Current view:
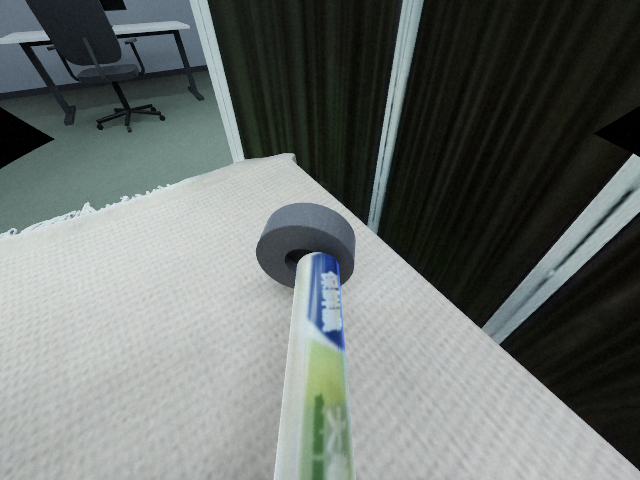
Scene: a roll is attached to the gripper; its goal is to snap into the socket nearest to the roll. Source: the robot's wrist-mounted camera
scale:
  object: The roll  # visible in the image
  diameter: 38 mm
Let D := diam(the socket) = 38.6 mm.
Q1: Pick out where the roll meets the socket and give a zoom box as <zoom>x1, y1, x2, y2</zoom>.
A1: <zoom>200, 180, 440, 420</zoom>
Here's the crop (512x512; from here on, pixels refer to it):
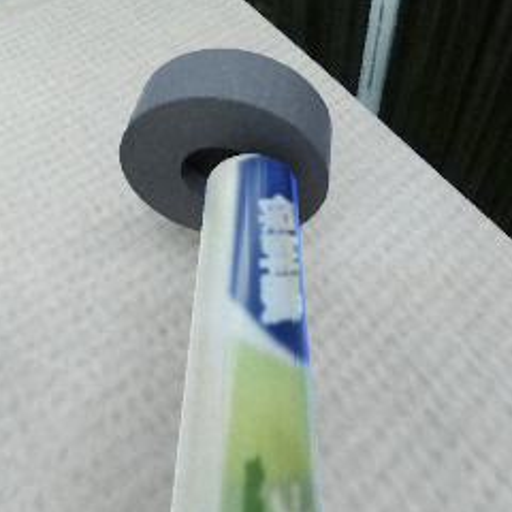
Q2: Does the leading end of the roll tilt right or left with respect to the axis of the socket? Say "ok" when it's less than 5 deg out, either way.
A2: left
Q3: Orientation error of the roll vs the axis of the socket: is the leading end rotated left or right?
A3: left
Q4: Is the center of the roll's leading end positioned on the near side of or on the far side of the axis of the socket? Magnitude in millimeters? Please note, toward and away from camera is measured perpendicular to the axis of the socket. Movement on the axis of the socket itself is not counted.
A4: 9 mm to the near side
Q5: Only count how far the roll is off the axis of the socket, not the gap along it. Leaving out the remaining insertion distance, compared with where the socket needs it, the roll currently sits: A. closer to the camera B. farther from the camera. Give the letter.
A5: A
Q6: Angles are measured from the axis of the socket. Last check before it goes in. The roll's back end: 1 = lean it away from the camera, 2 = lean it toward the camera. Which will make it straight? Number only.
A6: 1
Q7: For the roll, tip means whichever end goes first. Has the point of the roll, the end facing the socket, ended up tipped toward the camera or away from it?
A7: Away from it
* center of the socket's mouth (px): (222, 177)
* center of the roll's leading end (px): (251, 186)
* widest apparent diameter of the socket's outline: 86 px
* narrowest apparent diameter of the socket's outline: 55 px
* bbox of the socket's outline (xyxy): [180, 147, 265, 204]
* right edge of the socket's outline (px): (264, 186)
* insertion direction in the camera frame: [0.14, -0.69, 0.71]
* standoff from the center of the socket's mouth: 9 mm
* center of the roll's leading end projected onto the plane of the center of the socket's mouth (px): (254, 170)
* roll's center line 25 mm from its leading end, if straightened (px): (242, 234)
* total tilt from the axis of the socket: 10.6 deg
